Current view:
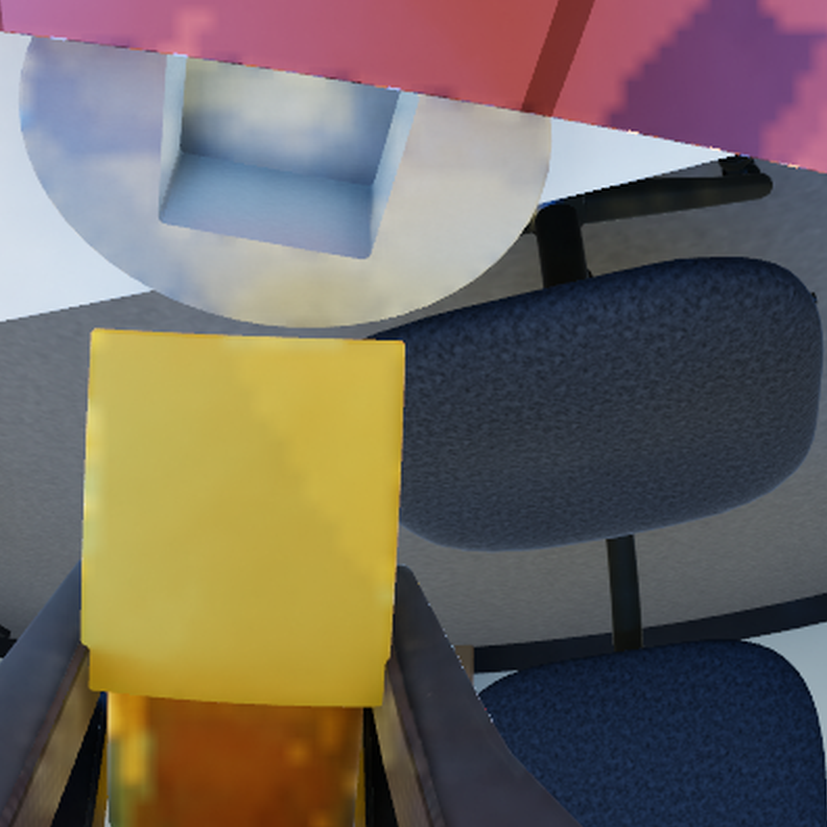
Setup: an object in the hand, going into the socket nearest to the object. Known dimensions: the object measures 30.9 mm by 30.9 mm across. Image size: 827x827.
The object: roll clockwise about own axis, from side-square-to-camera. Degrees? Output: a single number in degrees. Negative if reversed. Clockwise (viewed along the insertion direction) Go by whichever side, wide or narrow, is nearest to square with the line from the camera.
-2
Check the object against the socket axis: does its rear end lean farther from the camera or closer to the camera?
farther
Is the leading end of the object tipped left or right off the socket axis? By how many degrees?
8° left
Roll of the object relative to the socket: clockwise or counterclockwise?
counterclockwise
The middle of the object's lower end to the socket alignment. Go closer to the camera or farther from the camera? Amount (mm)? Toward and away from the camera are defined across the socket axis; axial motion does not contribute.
2.2 mm closer
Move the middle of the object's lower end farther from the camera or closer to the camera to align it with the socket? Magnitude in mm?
2.2 mm closer
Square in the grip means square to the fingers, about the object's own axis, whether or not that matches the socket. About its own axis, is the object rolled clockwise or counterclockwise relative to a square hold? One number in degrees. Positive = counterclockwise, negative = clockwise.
2
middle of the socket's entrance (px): (277, 163)
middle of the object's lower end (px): (252, 340)
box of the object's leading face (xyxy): [88, 328, 407, 346]
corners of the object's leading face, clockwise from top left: (88, 328), (407, 340), (374, 346), (141, 337)
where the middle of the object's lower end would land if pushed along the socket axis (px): (281, 176)
